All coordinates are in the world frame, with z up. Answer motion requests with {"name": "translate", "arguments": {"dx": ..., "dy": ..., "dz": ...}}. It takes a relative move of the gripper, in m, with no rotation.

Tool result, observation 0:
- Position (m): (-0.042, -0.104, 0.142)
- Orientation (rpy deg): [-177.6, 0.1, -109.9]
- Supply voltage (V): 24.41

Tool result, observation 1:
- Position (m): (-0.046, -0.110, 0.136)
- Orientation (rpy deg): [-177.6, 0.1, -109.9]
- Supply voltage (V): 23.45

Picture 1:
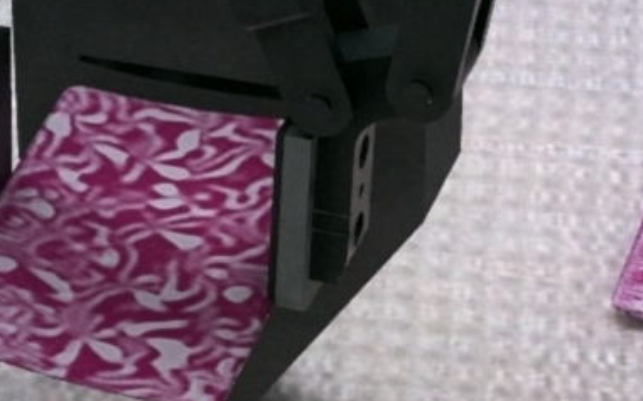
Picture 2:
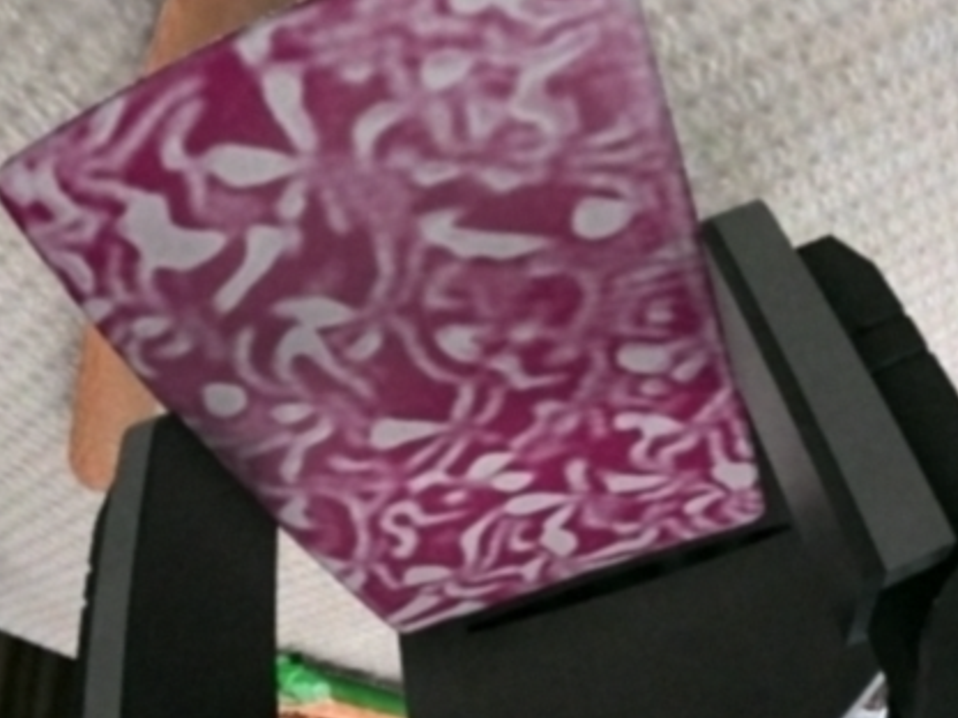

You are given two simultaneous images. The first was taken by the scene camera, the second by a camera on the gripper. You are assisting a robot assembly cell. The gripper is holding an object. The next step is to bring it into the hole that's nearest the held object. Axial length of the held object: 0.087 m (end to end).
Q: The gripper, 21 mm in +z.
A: {"name": "translate", "arguments": {"dx": 0.000, "dy": 0.000, "dz": 0.021}}
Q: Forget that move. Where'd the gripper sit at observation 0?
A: (-0.042, -0.104, 0.142)
